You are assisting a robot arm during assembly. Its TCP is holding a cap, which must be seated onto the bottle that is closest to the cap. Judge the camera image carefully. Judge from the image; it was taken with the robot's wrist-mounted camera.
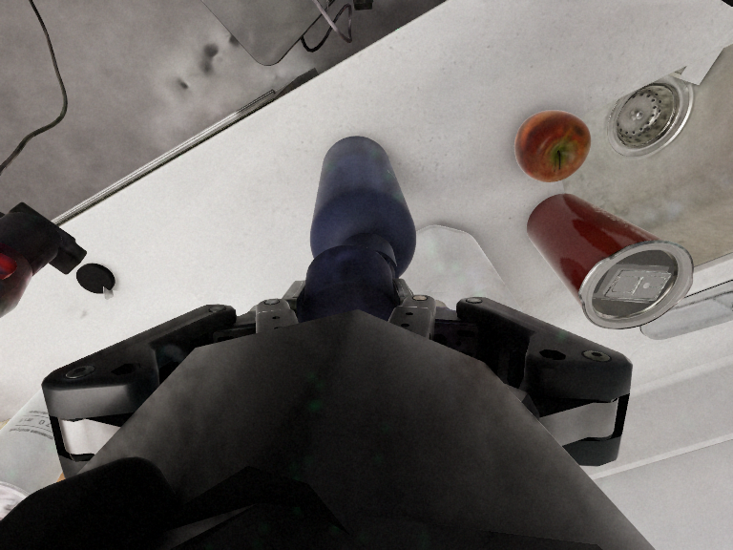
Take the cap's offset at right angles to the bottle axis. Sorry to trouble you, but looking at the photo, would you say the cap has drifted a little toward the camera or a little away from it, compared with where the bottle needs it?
toward
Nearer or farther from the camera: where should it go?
farther
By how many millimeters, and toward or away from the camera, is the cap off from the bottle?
15 mm toward the camera.
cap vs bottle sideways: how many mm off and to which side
9 mm, left
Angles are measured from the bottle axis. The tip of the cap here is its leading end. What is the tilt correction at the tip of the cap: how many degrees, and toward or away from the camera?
8° away from the camera
